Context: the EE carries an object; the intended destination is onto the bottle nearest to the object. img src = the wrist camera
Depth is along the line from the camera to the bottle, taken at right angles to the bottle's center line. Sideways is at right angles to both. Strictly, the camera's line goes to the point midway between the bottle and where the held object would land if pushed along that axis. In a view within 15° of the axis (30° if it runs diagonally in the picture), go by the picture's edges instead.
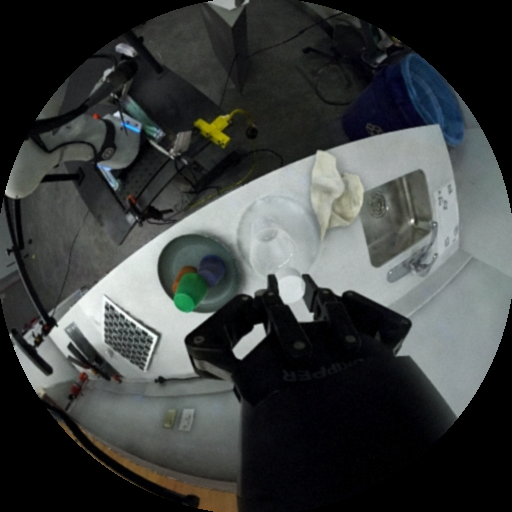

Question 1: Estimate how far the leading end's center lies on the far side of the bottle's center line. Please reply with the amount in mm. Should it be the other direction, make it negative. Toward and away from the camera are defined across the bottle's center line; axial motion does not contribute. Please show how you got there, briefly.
Leading end at (287, 280), bottle at (279, 270)
Gap along the axis ≈ 38.4 mm
Pushed straight on, it lands at (281, 266)
Its miss has a component of 3.4 px closer to the camera
Scale that way ≈ 0.76 px/mm
Offset = 3.4 / 0.76 = 4.5 mm
=> -4.5
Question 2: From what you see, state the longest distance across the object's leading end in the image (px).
30
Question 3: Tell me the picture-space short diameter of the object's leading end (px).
26
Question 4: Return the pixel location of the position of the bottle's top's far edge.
(283, 281)
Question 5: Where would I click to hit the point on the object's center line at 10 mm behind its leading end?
(288, 286)
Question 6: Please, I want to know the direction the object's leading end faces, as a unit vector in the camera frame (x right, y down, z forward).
[-0.01, -0.35, 0.94]
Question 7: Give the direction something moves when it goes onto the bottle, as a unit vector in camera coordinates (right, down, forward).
[-0.01, -0.33, 0.94]
